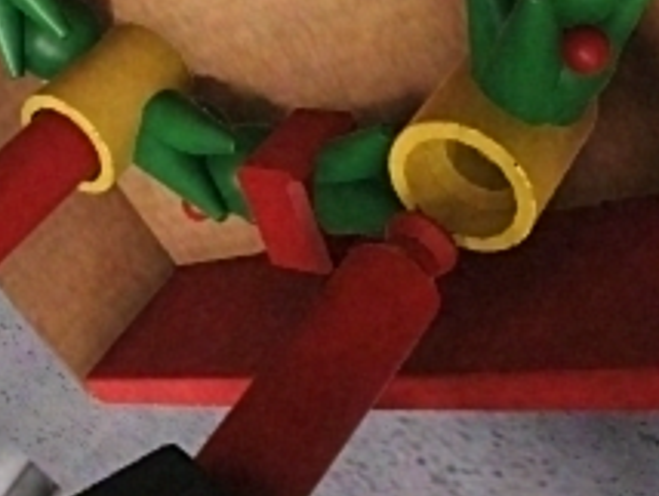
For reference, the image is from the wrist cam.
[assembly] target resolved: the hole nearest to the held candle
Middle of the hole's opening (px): (459, 189)
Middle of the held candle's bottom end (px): (427, 235)
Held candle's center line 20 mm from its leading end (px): (359, 330)
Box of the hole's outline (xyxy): [404, 137, 517, 238]
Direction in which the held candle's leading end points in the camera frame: [0.55, -0.71, 0.43]
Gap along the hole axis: 1.2 mm
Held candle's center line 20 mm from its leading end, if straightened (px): (364, 322)
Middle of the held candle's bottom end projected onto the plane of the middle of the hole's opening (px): (430, 230)

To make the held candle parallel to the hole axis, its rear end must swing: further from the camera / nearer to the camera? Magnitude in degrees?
8 deg nearer

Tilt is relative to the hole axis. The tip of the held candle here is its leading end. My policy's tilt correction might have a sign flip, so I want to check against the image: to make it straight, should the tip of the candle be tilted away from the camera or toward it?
The tip should be tilted away from the camera.

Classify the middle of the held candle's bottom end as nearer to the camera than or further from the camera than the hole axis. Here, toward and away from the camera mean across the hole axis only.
Further

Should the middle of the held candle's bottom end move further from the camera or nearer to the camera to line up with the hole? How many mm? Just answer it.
11.7 mm nearer
